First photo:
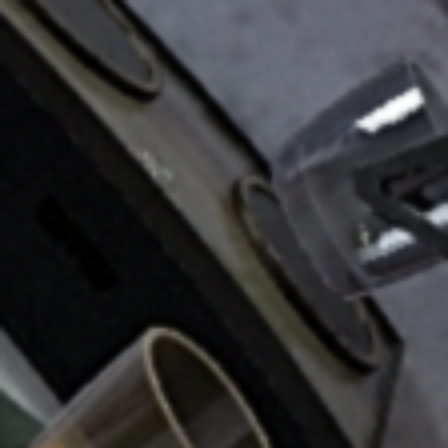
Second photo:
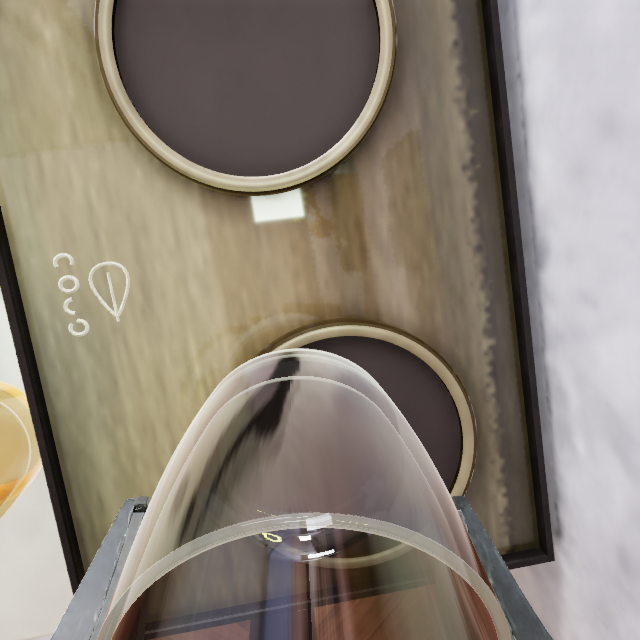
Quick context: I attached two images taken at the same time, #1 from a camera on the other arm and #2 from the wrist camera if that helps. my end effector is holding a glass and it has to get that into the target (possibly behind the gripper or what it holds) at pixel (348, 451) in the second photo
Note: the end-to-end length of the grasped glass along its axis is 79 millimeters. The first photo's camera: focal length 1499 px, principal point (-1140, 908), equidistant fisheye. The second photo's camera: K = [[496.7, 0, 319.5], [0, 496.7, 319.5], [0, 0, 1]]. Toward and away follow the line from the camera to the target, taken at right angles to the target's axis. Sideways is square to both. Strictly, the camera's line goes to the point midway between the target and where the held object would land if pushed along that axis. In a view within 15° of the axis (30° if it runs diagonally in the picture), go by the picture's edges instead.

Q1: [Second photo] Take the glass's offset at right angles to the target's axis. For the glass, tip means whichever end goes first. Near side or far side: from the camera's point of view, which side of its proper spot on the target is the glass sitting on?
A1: Near side
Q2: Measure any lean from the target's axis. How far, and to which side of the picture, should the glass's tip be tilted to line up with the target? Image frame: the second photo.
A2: 2° to the left
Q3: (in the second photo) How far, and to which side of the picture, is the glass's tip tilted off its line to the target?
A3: 2° to the right
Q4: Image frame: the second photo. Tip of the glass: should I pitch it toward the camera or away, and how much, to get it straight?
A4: Away, 10°
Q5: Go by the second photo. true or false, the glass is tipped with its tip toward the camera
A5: true
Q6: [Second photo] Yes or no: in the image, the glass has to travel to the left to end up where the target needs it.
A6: No
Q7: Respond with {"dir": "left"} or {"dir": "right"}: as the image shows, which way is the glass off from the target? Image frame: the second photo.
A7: {"dir": "left"}
